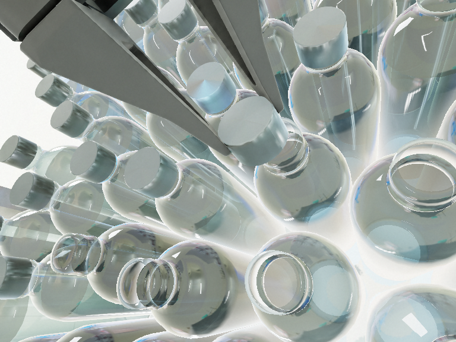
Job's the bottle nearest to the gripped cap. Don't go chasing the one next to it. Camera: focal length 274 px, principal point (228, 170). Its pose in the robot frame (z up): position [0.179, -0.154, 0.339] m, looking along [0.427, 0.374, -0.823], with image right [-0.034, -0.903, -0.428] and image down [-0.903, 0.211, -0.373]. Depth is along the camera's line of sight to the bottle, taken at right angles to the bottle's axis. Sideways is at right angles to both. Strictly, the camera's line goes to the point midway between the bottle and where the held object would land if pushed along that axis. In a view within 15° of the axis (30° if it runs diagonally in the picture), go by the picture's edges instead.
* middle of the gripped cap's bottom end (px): (260, 141)
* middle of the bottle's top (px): (275, 138)
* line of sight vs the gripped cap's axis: 46 degrees
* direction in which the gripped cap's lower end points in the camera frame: [0.52, 0.50, 0.69]
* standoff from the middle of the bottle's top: 6.0 mm
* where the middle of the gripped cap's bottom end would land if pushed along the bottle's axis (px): (264, 147)
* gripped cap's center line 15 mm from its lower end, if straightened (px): (249, 125)
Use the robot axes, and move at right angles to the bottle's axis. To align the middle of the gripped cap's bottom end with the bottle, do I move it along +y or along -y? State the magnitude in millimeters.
-y, 6.0 mm
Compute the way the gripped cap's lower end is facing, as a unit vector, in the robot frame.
[-0.18, -0.10, -0.98]
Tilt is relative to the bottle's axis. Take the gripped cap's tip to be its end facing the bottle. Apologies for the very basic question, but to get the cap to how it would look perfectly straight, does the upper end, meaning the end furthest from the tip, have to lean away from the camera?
No
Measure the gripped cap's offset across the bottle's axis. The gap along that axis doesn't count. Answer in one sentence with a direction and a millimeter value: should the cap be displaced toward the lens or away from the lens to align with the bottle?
It should be displaced 1.0 mm away from the lens.
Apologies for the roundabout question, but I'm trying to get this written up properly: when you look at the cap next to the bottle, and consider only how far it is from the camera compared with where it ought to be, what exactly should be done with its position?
Move it farther from the camera
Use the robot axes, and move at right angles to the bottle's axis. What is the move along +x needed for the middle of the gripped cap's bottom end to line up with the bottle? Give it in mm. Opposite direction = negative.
+3.5
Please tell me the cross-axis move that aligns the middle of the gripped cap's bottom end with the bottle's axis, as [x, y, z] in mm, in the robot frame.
[3.5, -6.0, 0.0]
